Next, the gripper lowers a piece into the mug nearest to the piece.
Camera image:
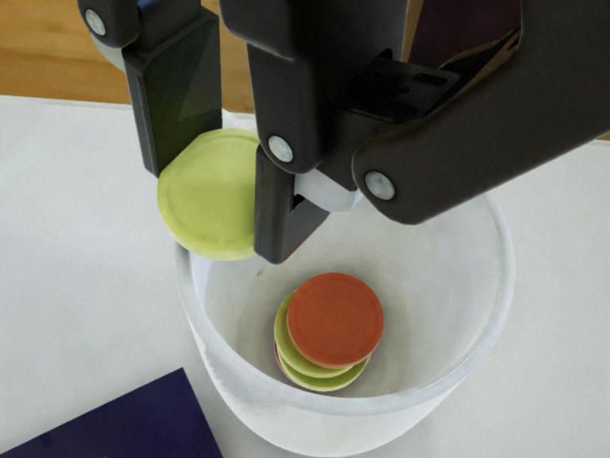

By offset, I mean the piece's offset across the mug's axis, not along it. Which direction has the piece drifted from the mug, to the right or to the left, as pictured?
It has drifted to the left.
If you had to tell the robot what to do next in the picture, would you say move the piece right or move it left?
I'd say move it right.
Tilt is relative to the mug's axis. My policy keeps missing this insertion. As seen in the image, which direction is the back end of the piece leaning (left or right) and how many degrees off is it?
Left, 3 degrees
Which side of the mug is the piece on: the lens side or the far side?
the far side
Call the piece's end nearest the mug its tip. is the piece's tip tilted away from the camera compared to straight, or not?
yes
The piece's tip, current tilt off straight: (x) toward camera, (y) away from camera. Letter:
y
